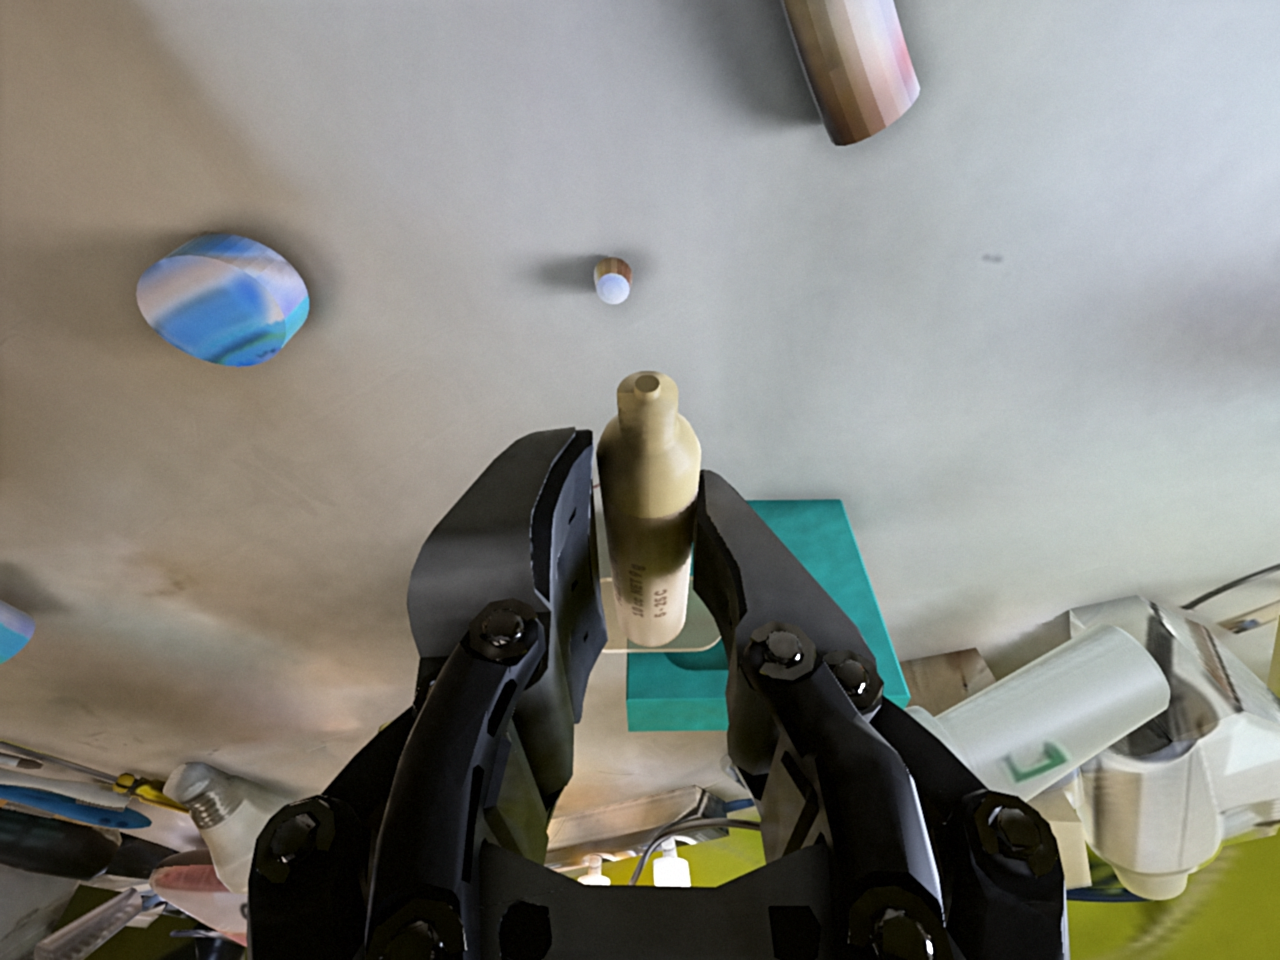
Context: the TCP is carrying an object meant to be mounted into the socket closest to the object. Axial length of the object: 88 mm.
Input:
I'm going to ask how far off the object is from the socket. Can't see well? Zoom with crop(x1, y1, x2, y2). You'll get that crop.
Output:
crop(310, 70, 1040, 800)
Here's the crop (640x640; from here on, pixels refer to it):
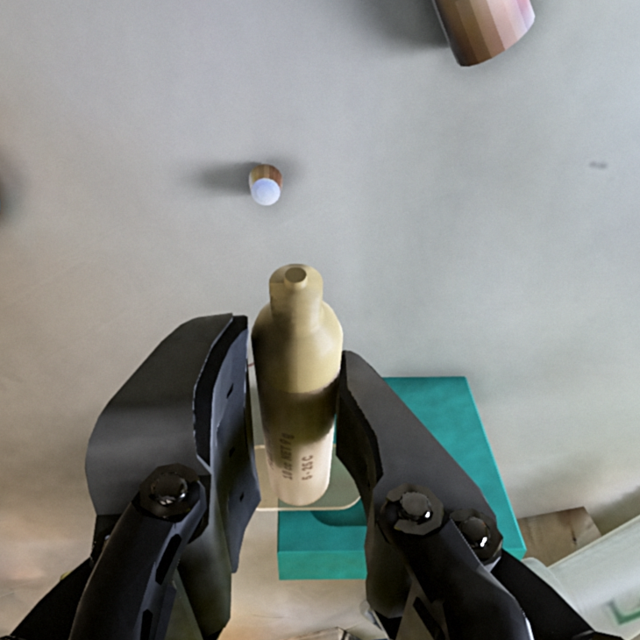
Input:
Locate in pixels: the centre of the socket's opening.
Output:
x=371, y=493
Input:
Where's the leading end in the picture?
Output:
x=298, y=477
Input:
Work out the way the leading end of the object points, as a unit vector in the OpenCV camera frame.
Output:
[0.02, 0.58, 0.81]
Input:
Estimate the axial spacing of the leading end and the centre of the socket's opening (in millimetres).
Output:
12.7
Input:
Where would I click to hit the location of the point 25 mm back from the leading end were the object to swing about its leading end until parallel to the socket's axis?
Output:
x=298, y=424
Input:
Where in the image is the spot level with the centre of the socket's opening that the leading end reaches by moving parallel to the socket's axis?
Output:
x=299, y=500
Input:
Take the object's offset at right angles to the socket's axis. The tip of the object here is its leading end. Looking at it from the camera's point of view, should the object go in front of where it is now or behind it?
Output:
behind
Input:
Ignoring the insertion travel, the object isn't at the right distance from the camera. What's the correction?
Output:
Move it farther from the camera.
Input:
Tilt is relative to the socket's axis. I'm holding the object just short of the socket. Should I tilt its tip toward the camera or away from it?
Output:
Toward the camera.
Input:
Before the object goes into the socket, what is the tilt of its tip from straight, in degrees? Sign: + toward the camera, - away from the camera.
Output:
-11.9°
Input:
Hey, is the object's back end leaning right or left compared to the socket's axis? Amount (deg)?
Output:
1.4° right
